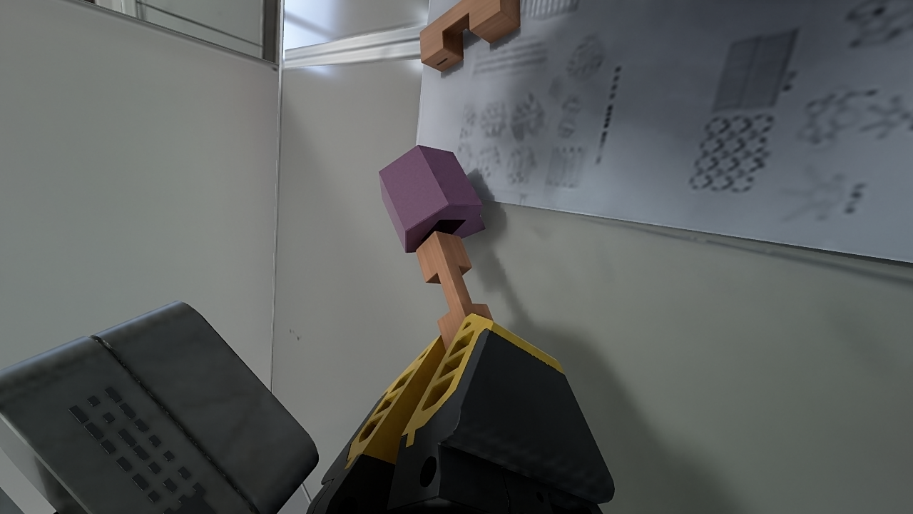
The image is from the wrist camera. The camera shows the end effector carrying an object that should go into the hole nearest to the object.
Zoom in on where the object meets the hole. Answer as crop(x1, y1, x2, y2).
crop(370, 200, 520, 350)
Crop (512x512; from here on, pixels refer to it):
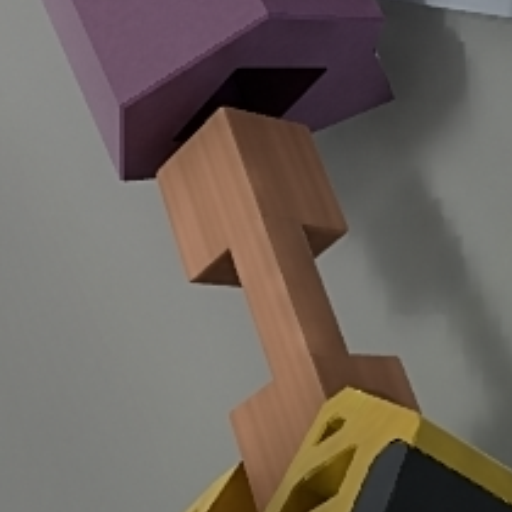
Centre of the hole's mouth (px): (250, 104)
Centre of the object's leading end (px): (231, 147)
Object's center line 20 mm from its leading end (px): (268, 254)
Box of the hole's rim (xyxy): [169, 67, 330, 142]
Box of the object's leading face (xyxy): [152, 102, 309, 187]
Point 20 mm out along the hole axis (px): (303, 211)
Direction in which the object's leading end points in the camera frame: [-0.31, -0.83, 0.47]
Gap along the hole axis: 5 mm
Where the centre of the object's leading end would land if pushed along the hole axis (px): (220, 124)
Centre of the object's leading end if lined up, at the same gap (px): (262, 128)
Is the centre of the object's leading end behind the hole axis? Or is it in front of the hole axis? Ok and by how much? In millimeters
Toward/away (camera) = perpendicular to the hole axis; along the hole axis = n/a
2 mm behind
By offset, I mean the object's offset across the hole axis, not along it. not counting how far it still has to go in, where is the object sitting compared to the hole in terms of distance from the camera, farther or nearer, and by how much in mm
farther, 2 mm
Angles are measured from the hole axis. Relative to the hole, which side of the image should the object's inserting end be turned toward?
Left
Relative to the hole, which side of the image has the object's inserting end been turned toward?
Right
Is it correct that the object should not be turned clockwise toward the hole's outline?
Yes
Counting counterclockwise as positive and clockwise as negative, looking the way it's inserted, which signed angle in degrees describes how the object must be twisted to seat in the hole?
5.5°
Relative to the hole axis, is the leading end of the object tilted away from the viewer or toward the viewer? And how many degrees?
9.4° away
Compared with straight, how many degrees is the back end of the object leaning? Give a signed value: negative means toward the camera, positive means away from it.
-9.4°
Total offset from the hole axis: 6 mm
